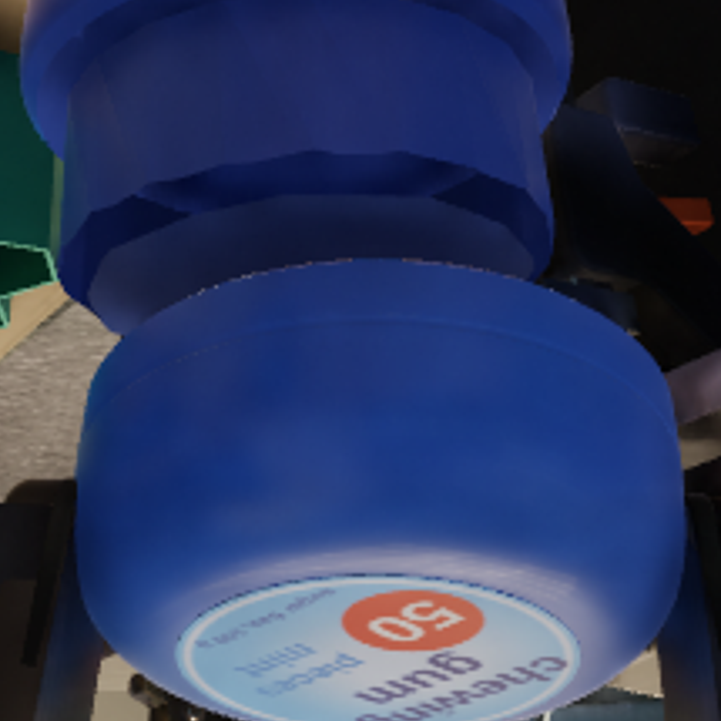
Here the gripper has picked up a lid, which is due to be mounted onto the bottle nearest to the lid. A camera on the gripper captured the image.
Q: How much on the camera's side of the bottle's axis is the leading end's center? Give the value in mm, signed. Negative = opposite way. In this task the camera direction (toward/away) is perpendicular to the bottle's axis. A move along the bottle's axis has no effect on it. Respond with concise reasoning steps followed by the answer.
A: Leading end at (381, 422), bottle at (314, 291)
Gap along the axis ≈ 12.1 mm
Pushed straight on, it lands at (372, 298)
Its miss has a component of 11.6 px farther from the camera
Scale that way ≈ 3.83 px/mm
Offset = 11.6 / 3.83 = 3.0 mm
Answer: -3.0
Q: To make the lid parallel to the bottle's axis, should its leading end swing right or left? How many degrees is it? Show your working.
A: Leading end at (381, 422)
20 mm back along its center line: (381, 647)
If it were straight, that would be at (400, 658)
The difference has a component of 18.7 px left
At about 11.93 px/mm, that's 18.7 / 11.93 = 1.6 mm
Its back end leans asin(1.6 / 20) = 5° that way, so its leading end points right
Answer: Left, 5 degrees
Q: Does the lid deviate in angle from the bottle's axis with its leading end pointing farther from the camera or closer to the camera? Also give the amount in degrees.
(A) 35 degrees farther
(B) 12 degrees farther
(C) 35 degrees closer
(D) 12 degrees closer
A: B
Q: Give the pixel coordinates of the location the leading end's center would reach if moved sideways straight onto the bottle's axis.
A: (320, 417)
